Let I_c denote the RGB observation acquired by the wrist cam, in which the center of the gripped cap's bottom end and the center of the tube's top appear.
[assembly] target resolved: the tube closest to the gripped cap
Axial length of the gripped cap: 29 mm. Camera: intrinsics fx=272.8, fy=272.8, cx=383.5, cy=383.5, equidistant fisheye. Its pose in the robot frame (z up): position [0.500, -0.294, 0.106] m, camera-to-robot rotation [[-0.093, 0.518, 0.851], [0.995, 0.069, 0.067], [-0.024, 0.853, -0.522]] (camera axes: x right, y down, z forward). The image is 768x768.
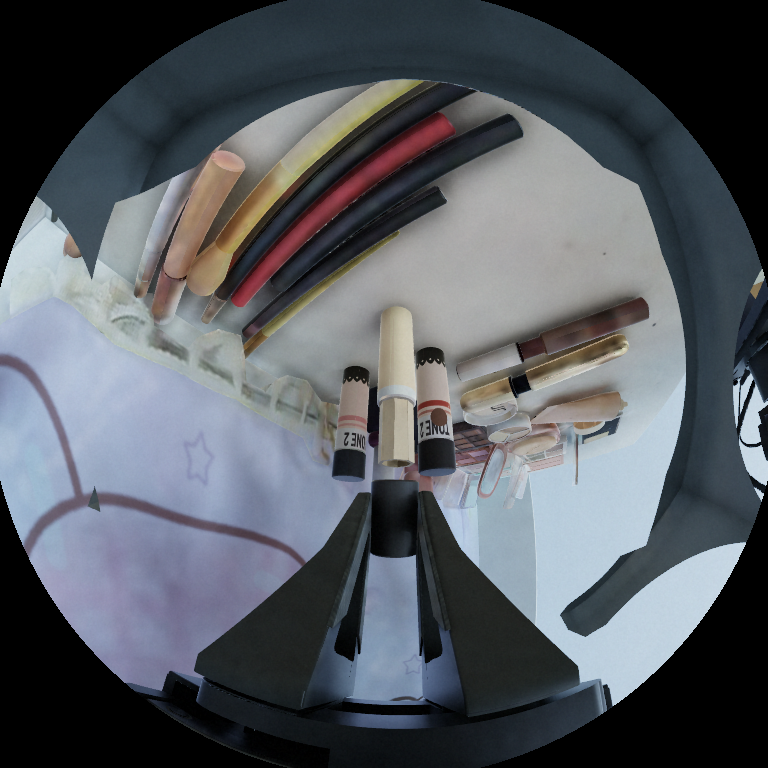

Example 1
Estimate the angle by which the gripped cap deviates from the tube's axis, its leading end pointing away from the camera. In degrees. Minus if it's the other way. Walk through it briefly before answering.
If it were straight, the gripped cap would be seen about 79° from end-on
It's seen about 86° from end-on
Its rear end leans 86 - 79 = 7° further from the camera, so its leading end points nearer to the camera
=> -7

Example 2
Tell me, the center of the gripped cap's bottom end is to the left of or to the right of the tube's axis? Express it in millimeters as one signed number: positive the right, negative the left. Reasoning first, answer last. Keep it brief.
Leading end at (395, 480), tube at (396, 463)
Gap along the axis ≈ 6.5 mm
Pushed straight on, it lands at (395, 465)
Its miss has a component of 0.9 px to the left
Scale that way ≈ 2.55 px/mm
Offset = 0.9 / 2.55 = 0.4 mm
=> -0.4

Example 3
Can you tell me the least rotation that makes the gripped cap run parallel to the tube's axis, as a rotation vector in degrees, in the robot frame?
[1, -8, 0]

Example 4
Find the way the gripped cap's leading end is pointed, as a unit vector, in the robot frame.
[-0.13, -0.01, -0.99]

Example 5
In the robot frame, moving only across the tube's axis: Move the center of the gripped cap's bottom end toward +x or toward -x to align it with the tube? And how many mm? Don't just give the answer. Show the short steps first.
Move to the right ≈ 0.4 mm, along [-0.13, 0.99, 0.00]
Move further from the camera ≈ -2.1 mm, along [0.99, 0.13, 0.00]
x: 0.4 × -0.13 + -2.1 × 0.99 = -2.1 mm
=> -x, 2.1 mm

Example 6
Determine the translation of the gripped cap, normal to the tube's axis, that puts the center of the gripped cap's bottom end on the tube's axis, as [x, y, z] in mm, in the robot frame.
[-2.1, 0.1, 0.0]
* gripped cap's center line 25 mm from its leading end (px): (393, 543)
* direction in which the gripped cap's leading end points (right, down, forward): [0.02, -0.91, 0.40]
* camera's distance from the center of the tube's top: 10.8 cm
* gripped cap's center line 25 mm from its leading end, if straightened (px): (394, 544)
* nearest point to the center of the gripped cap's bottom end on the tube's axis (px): (396, 479)
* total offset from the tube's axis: 2.1 mm
